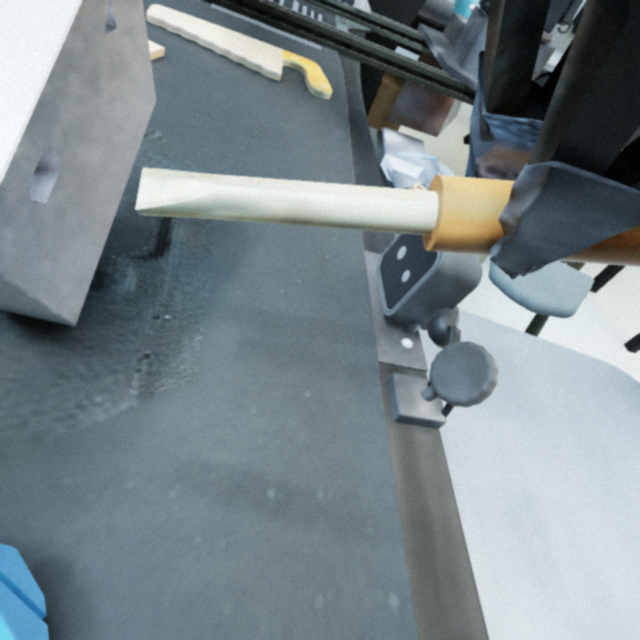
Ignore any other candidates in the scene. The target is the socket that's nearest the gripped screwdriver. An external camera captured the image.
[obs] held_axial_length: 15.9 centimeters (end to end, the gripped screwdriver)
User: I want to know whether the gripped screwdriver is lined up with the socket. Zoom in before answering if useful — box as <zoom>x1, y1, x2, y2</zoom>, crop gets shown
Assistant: <zoom>0, 10, 350, 360</zoom>
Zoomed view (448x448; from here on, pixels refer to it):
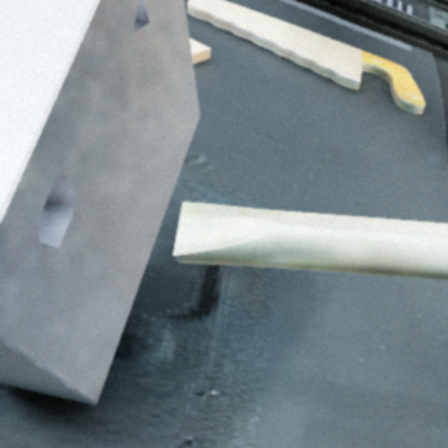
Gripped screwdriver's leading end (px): [179, 232]
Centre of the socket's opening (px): [57, 214]
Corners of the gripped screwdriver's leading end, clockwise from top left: [181, 200], [187, 209], [177, 263], [171, 255]
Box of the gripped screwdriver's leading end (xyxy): [171, 200, 187, 263]
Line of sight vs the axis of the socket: 67.3 degrees
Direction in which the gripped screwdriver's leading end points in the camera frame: [-1.00, -0.07, -0.02]
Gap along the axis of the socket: 23.4 mm
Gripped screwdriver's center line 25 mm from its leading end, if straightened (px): [300, 269]
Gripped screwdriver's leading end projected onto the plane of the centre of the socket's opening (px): [54, 194]
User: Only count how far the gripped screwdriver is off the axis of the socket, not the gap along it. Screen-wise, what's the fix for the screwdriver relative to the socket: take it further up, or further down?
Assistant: Take it further down on the screen.
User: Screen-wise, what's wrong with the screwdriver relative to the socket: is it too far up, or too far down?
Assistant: It's too far up on the screen.
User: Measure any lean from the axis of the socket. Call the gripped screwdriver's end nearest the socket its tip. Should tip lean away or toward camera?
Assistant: toward
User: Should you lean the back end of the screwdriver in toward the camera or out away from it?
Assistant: away
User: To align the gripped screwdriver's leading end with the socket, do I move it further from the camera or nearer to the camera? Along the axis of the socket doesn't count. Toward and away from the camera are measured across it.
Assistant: Further
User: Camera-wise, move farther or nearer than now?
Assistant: Farther
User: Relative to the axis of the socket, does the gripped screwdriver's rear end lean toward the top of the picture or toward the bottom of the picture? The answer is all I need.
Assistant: Up
